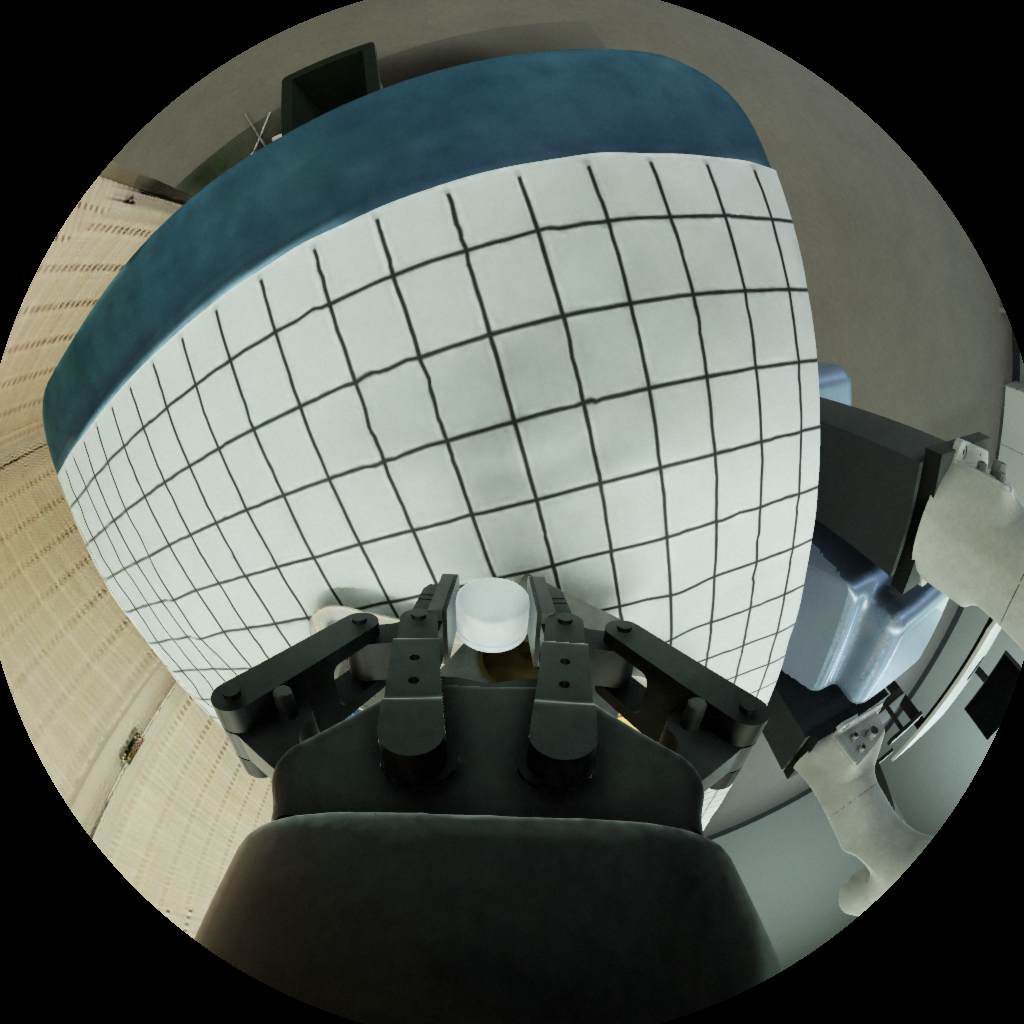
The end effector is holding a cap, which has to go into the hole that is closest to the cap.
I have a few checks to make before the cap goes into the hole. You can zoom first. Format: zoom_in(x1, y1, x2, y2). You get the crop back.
zoom_in(360, 500, 620, 760)
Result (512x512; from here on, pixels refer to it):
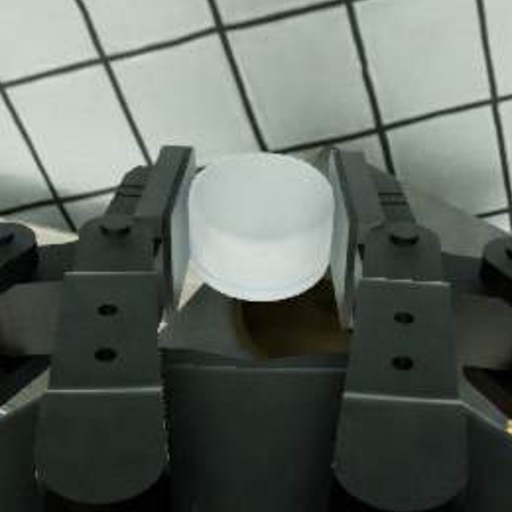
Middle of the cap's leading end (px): (260, 250)
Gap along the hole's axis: 0.0150 m
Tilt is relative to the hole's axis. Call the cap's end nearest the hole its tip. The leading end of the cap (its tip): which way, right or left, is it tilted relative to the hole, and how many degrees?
Right, 14°
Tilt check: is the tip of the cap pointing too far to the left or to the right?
right
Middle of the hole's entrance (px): (310, 322)
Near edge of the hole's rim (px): (291, 371)
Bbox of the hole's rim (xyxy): [241, 271, 377, 378]
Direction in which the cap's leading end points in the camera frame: [-0.05, 0.91, 0.42]
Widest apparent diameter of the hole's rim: 142 px
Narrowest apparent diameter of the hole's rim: 98 px
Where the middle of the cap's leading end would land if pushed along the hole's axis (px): (242, 295)
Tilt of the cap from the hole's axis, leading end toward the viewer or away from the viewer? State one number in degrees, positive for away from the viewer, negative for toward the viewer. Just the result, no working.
5
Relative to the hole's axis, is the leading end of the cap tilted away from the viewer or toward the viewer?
Away
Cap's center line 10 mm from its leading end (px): (260, 216)
